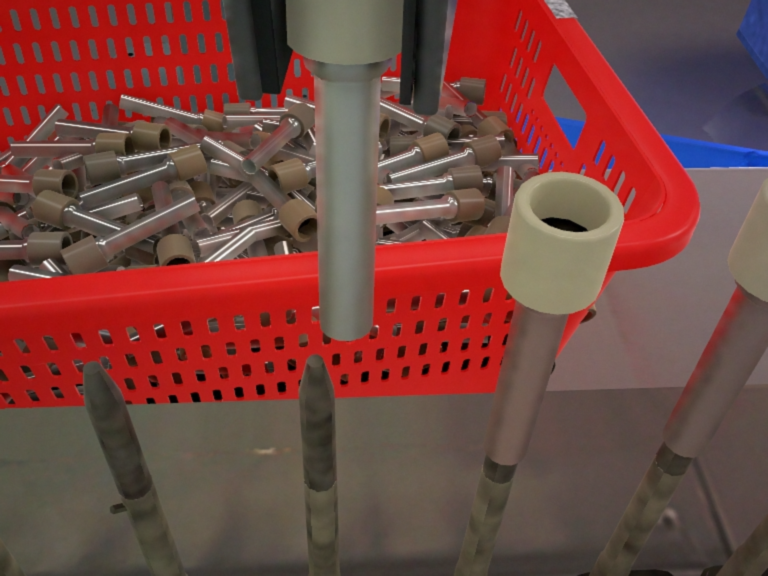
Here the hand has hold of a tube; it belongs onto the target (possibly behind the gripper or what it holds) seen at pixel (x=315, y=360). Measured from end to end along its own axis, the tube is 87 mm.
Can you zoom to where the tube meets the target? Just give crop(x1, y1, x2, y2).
crop(260, 200, 450, 390)
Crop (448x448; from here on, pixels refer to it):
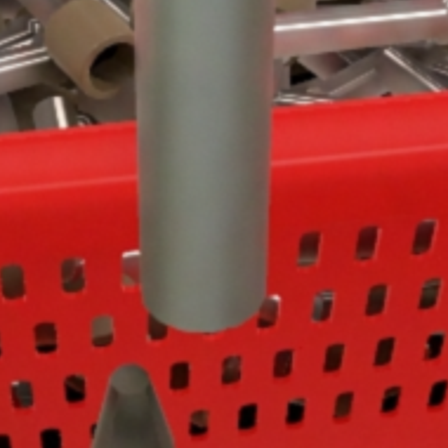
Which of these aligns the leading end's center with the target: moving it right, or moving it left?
left
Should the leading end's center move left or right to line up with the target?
left
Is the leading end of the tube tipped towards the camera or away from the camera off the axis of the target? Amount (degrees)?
towards, 8°
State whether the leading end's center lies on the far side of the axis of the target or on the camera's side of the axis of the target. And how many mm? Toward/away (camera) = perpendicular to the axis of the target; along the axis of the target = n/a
far side, 2.8 mm
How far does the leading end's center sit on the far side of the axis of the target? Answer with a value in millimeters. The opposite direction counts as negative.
2.8
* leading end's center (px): (203, 290)
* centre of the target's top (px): (130, 378)
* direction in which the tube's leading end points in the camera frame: [-0.03, 0.79, 0.62]
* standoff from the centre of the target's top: 9.7 mm
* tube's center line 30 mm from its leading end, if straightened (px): (203, 57)
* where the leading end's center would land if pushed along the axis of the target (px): (203, 354)
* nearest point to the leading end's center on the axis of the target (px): (128, 314)
